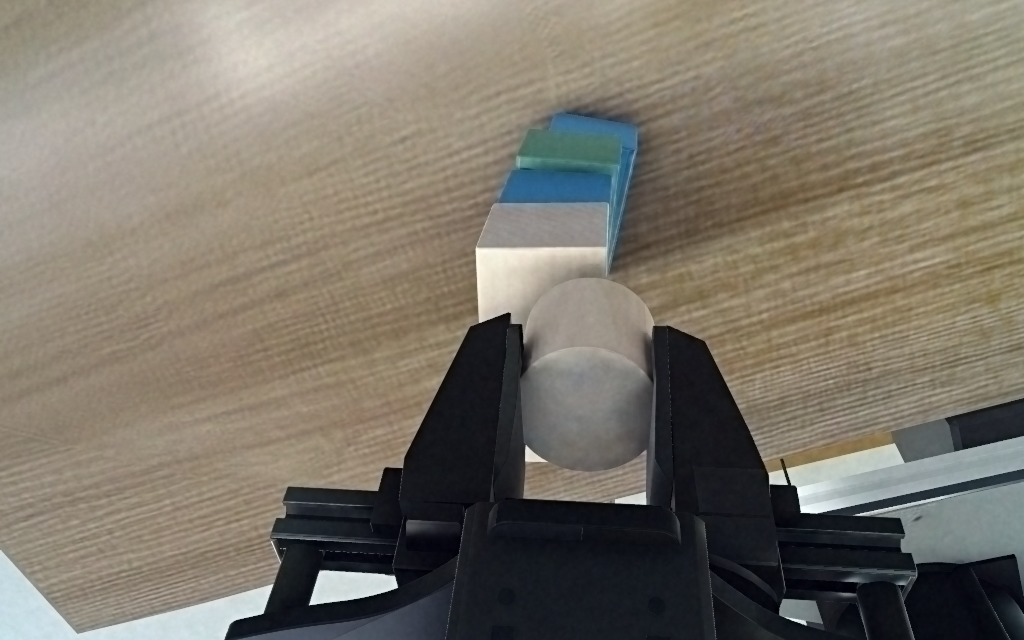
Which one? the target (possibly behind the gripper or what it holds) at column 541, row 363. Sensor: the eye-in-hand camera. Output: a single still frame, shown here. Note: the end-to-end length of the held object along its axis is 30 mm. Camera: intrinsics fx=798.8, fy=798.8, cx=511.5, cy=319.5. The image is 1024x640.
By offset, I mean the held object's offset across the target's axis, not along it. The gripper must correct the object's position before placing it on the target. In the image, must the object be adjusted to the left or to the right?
To the left
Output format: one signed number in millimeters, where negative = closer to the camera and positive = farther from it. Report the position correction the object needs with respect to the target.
13.0
